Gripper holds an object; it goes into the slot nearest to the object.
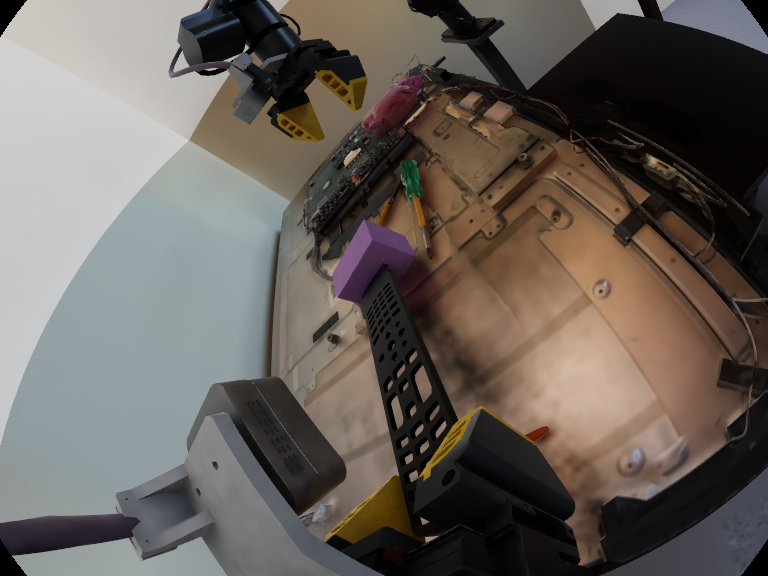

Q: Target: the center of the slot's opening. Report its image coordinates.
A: x=374, y=281
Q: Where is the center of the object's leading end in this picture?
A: x=375, y=283
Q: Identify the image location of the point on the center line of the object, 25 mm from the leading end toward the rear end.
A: x=378, y=294
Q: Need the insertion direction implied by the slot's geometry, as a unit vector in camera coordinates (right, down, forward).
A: [-0.24, -0.63, 0.74]
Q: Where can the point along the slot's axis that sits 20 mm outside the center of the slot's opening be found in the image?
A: x=378, y=293
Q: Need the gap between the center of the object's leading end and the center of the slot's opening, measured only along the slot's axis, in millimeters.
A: 2.3 mm
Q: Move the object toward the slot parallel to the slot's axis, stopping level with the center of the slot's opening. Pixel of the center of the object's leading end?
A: x=374, y=282
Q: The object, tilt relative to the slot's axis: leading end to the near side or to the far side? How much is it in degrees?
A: Far side, 14°
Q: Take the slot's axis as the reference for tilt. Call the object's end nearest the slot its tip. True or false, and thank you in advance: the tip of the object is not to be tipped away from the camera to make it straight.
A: True
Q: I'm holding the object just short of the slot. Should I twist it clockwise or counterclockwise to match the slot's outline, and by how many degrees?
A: Counterclockwise, 5 degrees.
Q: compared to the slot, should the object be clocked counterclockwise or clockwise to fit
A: counterclockwise
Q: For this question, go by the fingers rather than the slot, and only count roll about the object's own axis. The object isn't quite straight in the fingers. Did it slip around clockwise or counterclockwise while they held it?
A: It slipped around counterclockwise, 4 degrees.
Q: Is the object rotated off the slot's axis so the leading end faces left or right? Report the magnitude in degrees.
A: Right, 1°
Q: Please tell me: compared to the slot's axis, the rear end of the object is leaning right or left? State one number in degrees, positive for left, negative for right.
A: 1
